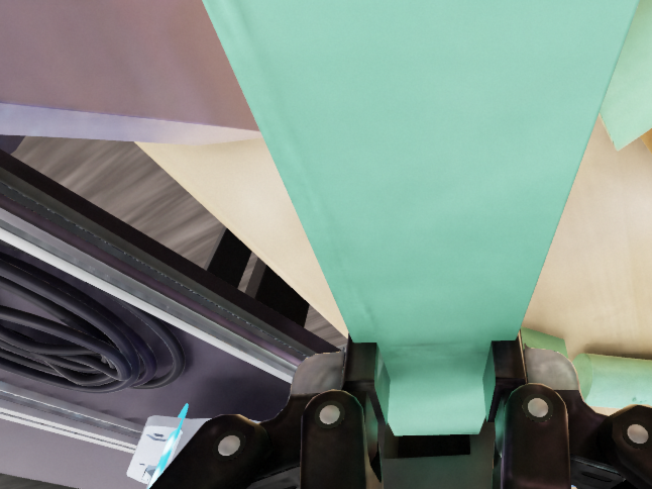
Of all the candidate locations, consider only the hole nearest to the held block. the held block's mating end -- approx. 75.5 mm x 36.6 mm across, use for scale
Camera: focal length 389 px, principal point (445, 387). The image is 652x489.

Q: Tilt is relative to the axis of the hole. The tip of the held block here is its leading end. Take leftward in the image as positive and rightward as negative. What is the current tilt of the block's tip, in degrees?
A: 4°
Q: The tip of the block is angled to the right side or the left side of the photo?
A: It is angled to the left side.
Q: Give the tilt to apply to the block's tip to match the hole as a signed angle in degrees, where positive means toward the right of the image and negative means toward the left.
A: +4°
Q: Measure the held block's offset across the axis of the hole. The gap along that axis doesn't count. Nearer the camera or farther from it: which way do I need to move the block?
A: Nearer the camera.
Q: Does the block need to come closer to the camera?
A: Yes.
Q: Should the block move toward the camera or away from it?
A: toward
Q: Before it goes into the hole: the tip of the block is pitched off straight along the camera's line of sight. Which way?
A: Away from the lens
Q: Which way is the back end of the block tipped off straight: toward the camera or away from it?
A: The back end is tipped toward the camera.
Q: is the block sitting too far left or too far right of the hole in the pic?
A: too far right
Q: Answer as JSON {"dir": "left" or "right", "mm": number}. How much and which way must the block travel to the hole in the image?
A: {"dir": "left", "mm": 6.5}
